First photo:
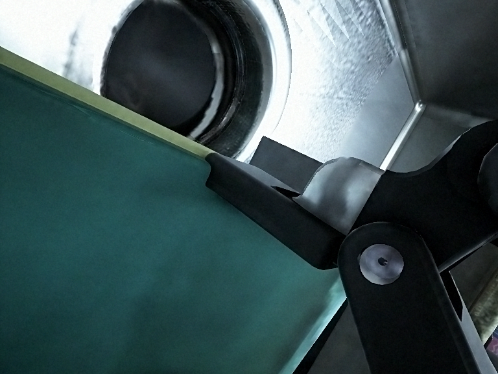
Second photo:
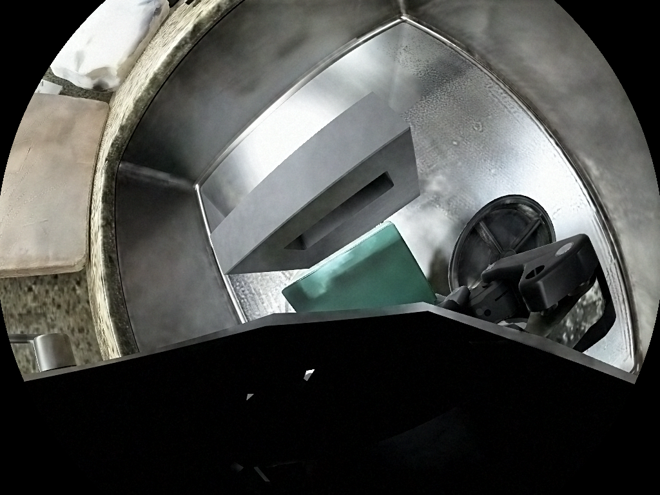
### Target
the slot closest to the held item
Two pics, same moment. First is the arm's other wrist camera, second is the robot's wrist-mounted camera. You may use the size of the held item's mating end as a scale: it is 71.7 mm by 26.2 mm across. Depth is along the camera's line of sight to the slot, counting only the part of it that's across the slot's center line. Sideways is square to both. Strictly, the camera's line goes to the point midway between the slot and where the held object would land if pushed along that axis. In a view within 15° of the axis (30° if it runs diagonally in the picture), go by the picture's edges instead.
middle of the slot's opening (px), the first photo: [309, 309]
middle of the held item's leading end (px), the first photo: [313, 297]
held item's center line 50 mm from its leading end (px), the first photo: [214, 275]
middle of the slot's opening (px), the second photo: [340, 215]
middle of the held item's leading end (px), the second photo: [335, 253]
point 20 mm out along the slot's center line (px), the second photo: [358, 244]
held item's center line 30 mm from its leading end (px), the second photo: [363, 296]
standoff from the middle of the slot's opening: 18 mm
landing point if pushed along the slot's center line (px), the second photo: [320, 227]
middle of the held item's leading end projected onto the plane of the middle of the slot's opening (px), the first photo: [329, 292]

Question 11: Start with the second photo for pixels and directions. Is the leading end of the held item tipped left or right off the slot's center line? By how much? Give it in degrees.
left, 2.8 deg

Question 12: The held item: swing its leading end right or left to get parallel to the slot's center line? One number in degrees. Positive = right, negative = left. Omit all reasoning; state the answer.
2.8

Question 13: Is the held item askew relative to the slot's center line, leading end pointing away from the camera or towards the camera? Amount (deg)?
towards, 19.6 deg

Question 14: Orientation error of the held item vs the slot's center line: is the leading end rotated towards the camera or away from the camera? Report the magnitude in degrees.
towards, 19.6 deg

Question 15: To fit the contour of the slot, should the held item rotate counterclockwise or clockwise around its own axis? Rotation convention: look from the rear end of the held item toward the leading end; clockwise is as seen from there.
counterclockwise

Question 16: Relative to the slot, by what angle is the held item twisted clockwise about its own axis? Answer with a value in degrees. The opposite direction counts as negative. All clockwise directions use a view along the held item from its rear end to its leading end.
3.9

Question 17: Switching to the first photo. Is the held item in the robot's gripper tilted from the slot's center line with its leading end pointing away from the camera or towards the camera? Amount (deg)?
towards, 9.7 deg
